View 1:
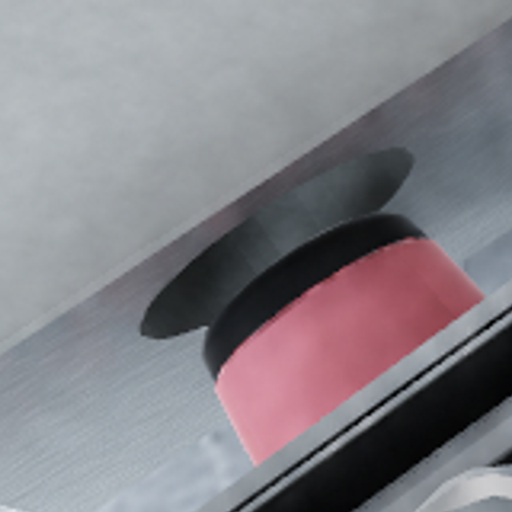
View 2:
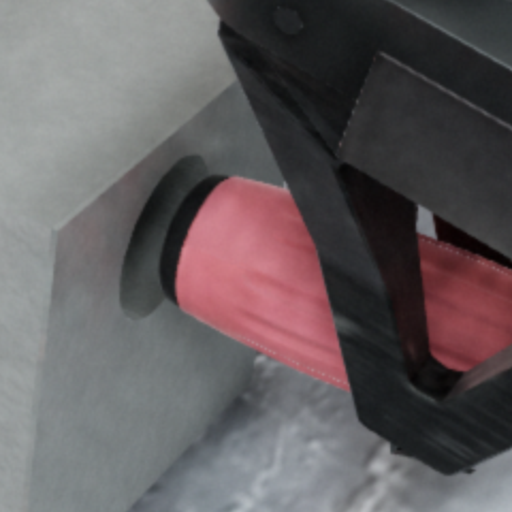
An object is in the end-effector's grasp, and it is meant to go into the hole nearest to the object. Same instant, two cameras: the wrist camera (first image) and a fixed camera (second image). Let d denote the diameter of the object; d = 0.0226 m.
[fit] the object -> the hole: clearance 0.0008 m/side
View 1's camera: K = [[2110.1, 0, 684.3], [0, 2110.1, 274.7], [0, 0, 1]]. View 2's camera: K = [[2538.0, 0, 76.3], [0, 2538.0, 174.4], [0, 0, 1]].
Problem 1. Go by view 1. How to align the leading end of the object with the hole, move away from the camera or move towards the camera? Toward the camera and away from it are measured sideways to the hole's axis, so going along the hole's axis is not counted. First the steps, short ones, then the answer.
View 1: leading end at (292,268), hole at (280,245)
View 2: leading end at (182,232), hole at (165,237)
Let g be the gap along the axis, d the offset away from view 1's camera, and s the offset to the right in view 1
s ≈ -0.2 mm
In view 1 it looks 1.9 mm out along the axis: 0.97 g + 0.23 d = 1.9
In view 2 it looks -1.5 mm across the axis (down is positive): 0.8 d - 0.6 s = -1.5
Solving: g = 2.4 mm, d = -2.0 mm
So: away

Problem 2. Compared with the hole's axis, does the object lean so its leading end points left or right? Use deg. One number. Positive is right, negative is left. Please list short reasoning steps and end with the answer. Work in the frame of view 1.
Leading end at (292,268)
10 mm back along its center line: (369,376)
If it were straight, that would be at (368,377)
The difference has a component of 1.3 px right
At about 13.76 px/mm, that's 1.3 / 13.76 = 0.1 mm
Its back end leans asin(0.1 / 10) = 1° that way, so its leading end points left
So: -1
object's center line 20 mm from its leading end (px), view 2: (314,285)
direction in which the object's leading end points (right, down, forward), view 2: [-0.86, -0.34, 0.39]
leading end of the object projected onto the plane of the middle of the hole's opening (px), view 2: (166,226)
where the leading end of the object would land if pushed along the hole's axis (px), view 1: (273,241)
